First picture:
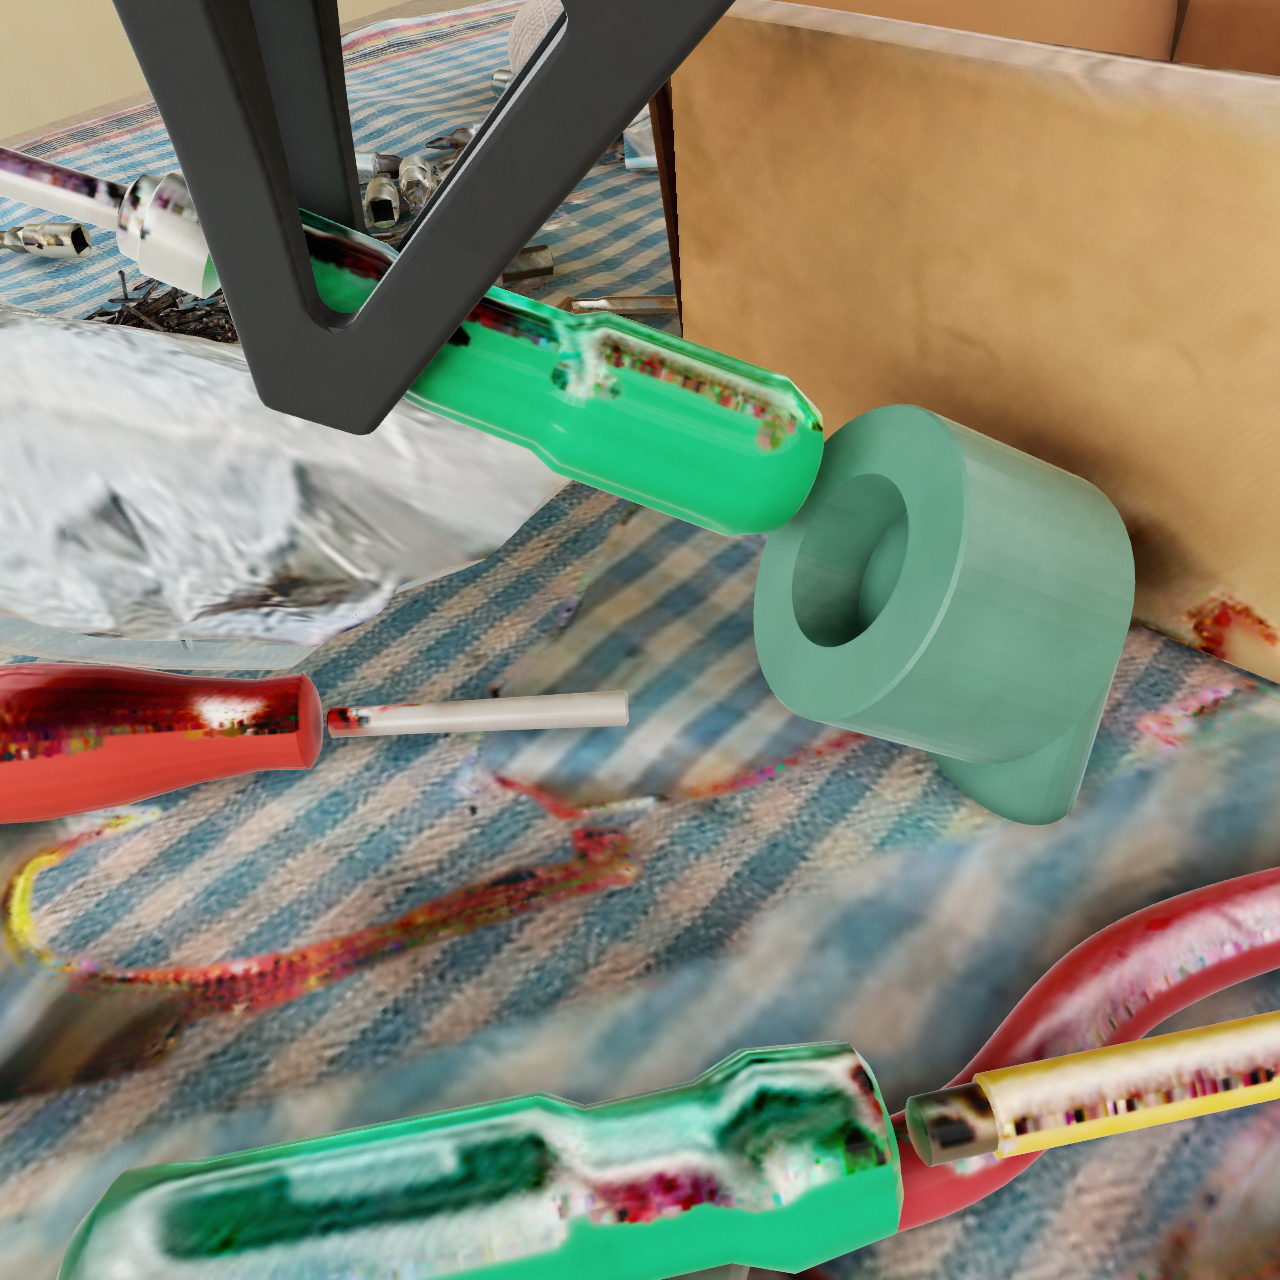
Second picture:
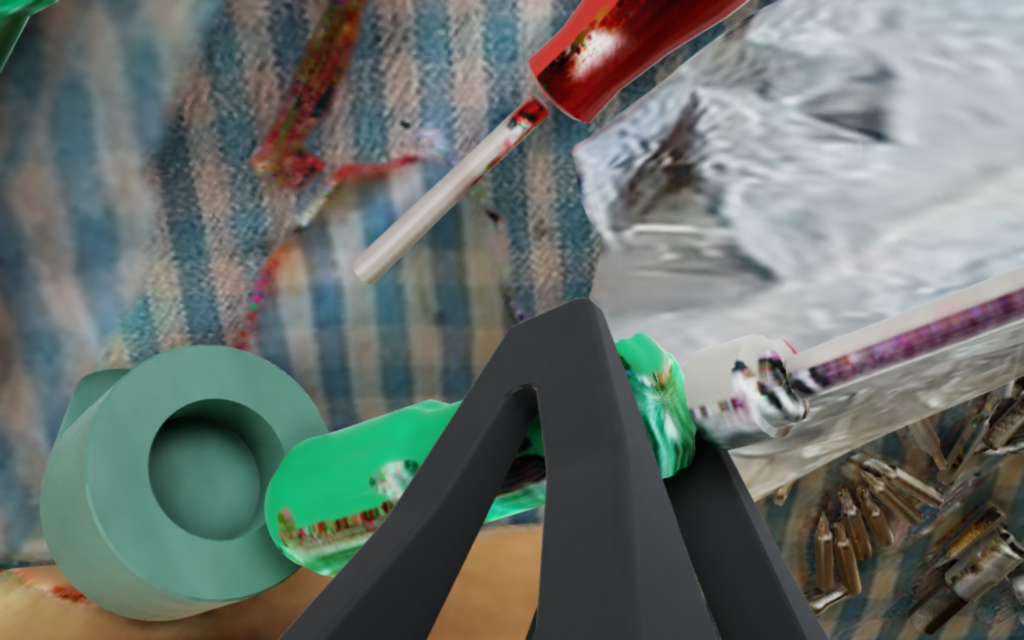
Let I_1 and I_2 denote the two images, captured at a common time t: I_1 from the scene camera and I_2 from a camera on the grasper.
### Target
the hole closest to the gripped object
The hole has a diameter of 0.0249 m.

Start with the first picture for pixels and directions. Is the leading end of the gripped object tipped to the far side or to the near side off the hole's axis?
near side
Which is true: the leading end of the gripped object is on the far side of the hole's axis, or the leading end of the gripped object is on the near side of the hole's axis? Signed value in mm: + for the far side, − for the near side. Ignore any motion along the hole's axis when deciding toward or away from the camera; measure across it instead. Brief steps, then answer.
The first picture: leading end at x=801, y=472, hole at x=846, y=560
The second picture: leading end at x=305, y=514, hole at x=220, y=468
Let g be the gap along the axis, d the offset away from the first picture's camera, and s the offset downward in the first picture
s ≈ -9.4 mm
In the first picture it looks 10.6 mm out along the axis: 0.82 g + 0.57 d + 0.02 s = 10.6
In the second picture it looks 8.4 mm out along the axis: 0.4 g + 0.81 d + 0.43 s = 8.4
Solving: g = 3.8 mm, d = 13.5 mm
So: 13.5
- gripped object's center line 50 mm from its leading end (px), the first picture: x=470, y=356
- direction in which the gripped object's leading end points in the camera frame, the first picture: [0.93, 0.28, 0.24]
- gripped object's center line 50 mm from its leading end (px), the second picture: x=511, y=445
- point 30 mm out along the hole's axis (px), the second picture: x=291, y=426
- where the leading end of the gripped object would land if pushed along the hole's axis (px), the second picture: x=296, y=518
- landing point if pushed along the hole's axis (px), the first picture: x=821, y=480
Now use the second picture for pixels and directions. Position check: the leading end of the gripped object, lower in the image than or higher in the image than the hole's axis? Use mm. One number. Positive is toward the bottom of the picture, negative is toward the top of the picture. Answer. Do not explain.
13.8
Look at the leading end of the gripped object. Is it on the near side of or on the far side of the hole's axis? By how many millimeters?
far side, 8.8 mm
